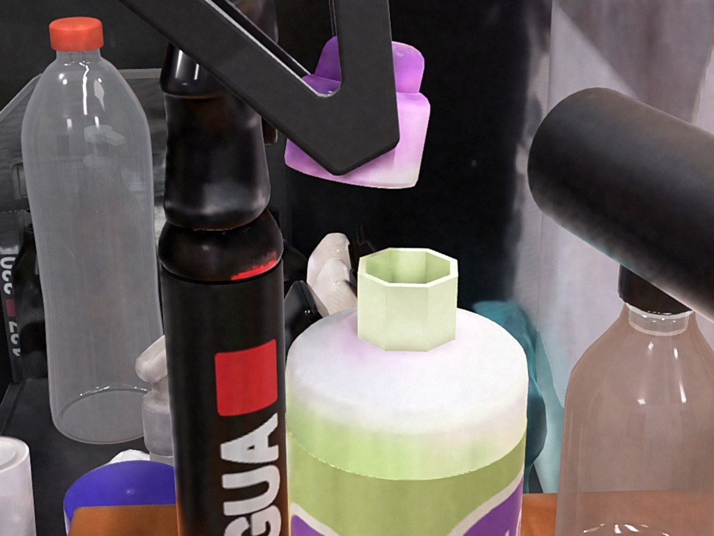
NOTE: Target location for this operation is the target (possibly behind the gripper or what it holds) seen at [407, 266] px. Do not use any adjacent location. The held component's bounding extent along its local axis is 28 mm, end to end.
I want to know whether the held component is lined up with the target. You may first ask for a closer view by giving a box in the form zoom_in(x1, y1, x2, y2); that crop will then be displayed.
zoom_in(110, 0, 510, 400)
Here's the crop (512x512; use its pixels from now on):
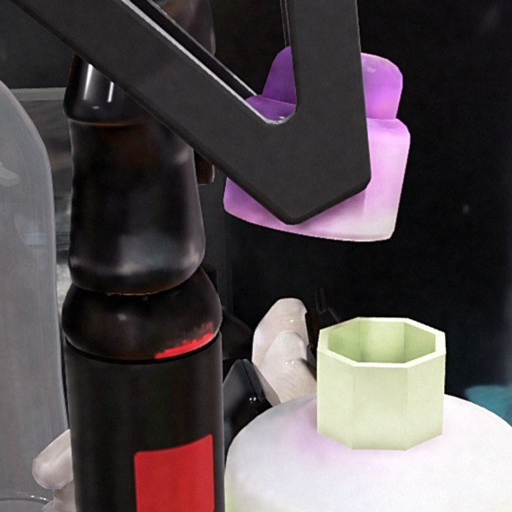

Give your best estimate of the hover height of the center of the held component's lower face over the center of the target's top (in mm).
21

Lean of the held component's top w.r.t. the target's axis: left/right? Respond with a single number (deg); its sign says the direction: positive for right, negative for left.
10

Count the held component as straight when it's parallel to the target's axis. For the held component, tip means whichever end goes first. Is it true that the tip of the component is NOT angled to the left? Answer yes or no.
no

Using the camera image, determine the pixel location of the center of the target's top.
(381, 341)

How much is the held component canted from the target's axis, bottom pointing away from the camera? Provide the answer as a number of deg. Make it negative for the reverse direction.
-11

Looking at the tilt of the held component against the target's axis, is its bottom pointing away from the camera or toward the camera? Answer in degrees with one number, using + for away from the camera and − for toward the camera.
-11

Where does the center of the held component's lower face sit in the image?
(307, 223)

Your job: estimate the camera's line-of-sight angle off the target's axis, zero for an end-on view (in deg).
67

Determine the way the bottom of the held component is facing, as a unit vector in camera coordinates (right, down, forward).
[-0.17, 0.96, 0.21]

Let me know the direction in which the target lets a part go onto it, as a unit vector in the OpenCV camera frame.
[0.00, 0.92, 0.40]

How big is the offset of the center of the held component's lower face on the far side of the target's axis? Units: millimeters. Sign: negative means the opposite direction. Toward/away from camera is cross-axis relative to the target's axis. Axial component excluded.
-1

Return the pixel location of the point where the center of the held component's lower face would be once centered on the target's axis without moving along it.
(383, 222)

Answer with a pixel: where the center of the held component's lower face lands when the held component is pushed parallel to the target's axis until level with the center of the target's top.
(308, 342)

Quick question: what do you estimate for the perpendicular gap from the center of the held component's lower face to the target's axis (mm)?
12
